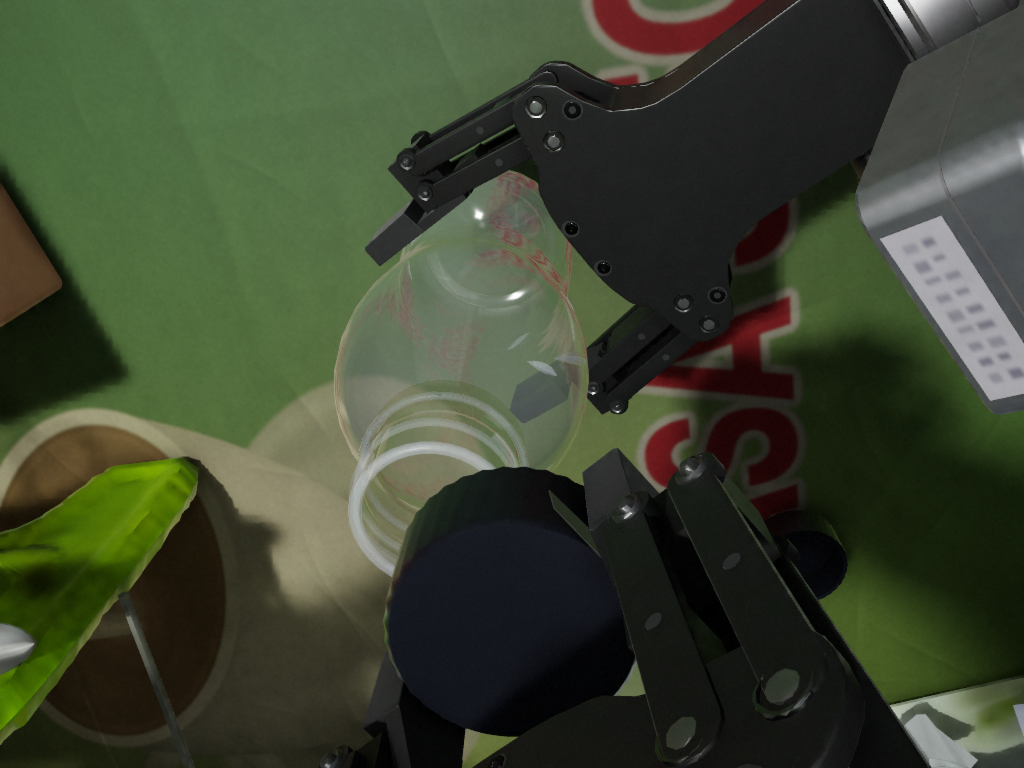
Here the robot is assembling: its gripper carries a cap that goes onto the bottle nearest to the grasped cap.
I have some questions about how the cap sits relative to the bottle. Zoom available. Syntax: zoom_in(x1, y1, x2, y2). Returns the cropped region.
zoom_in(160, 168, 760, 768)
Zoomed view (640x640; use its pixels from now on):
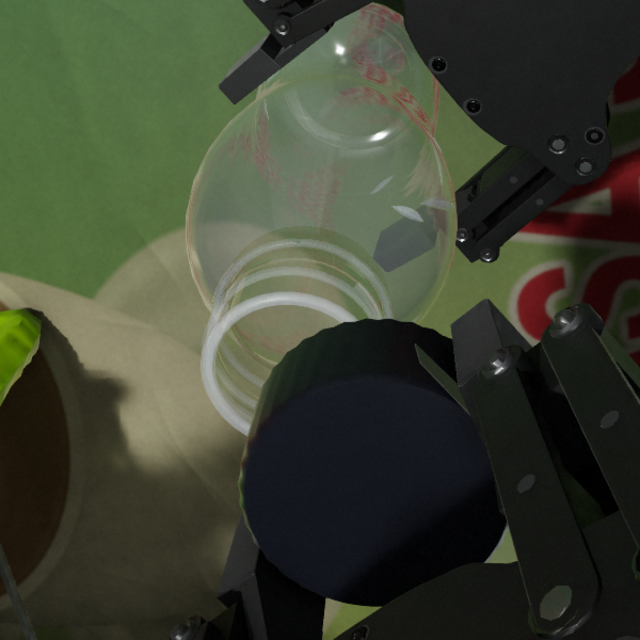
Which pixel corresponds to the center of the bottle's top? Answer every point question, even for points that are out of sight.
[290, 376]
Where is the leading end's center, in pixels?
[379, 432]
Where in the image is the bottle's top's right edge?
[380, 389]
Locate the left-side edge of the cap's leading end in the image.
[254, 415]
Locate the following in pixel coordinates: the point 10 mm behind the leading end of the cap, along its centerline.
[378, 468]
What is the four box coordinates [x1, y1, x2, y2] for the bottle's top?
[201, 297, 379, 449]
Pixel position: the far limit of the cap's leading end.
[362, 536]
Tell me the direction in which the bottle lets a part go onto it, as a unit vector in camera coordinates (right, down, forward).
[0.04, -0.41, 0.91]
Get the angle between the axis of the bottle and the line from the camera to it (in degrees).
34
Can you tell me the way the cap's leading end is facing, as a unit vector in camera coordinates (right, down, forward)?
[0.02, -0.34, 0.94]
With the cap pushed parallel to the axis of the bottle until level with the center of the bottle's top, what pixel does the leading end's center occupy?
[383, 358]
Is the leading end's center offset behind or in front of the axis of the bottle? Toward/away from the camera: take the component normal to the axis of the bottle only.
In front
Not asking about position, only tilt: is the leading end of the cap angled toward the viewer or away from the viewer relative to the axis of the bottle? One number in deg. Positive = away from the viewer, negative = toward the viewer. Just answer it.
5
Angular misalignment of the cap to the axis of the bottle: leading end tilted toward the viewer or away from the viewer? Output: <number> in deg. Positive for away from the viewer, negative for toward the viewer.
5
